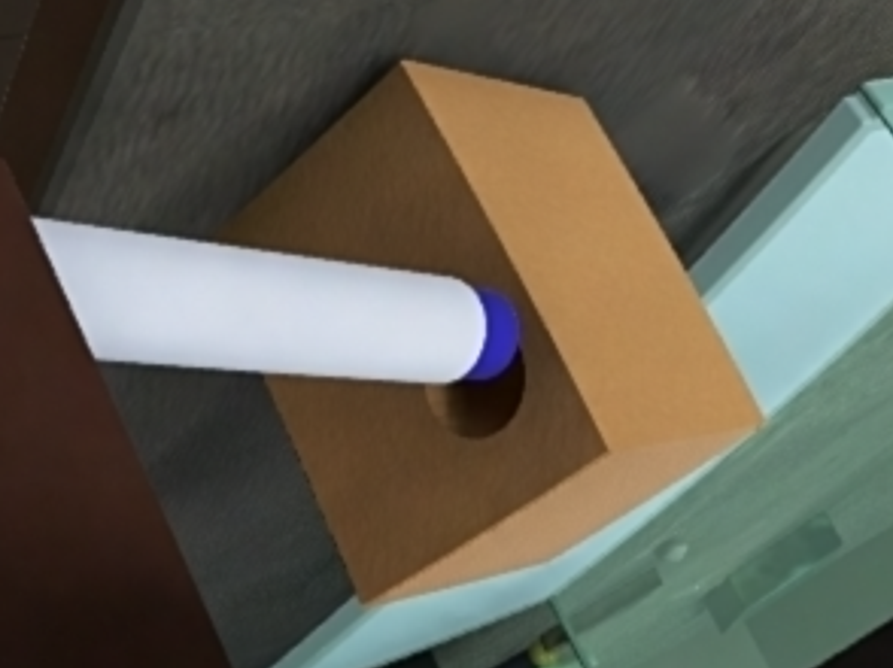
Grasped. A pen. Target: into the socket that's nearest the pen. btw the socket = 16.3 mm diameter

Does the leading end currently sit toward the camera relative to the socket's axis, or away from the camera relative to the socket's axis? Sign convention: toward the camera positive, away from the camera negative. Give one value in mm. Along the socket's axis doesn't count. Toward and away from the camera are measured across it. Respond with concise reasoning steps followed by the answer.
Leading end at [485, 334], socket at [473, 376]
Gap along the axis ≈ 7.8 mm
Pushed straight in, it lands at [517, 333]
Its miss has a component of 45.0 px toward the camera
Scale that way ≈ 6.36 px/mm
Offset = 45.0 / 6.36 = 7.1 mm
=> 7.1
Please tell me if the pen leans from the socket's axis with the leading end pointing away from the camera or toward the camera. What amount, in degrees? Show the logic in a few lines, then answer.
If it were straight, the pen would be seen about 33° from end-on
It's seen about 38° from end-on
Its tail end leans 38 - 33 = 5° away from the camera, so its leading end points toward the camera
=> Toward, 5 degrees
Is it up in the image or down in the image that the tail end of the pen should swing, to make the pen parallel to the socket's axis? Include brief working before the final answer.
Leading end at [485, 334]
50 mm back along its center line: [186, 301]
If it were straight, that would be at [210, 340]
The difference has a component of 40.5 px up in the image
At about 9.93 px/mm, that's 40.5 / 9.93 = 4.1 mm
Its tail end leans asin(4.1 / 50) = 5° that way, so its leading end points down in the image
=> Down
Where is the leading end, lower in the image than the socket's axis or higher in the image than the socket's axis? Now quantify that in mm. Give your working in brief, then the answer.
Leading end at [485, 334], socket at [473, 376]
Gap along the axis ≈ 7.8 mm
Pushed straight in, it lands at [517, 333]
Its miss has a component of 41.1 px up in the image
Scale that way ≈ 7.71 px/mm
Offset = 41.1 / 7.71 = 5.3 mm
=> Higher, 5.3 mm
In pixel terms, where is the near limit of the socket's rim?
[526, 374]
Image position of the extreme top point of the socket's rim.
[471, 314]
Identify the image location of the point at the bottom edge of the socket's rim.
[475, 439]
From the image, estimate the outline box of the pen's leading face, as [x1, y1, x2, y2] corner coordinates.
[450, 289, 520, 379]
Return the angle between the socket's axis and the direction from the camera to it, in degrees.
34 degrees
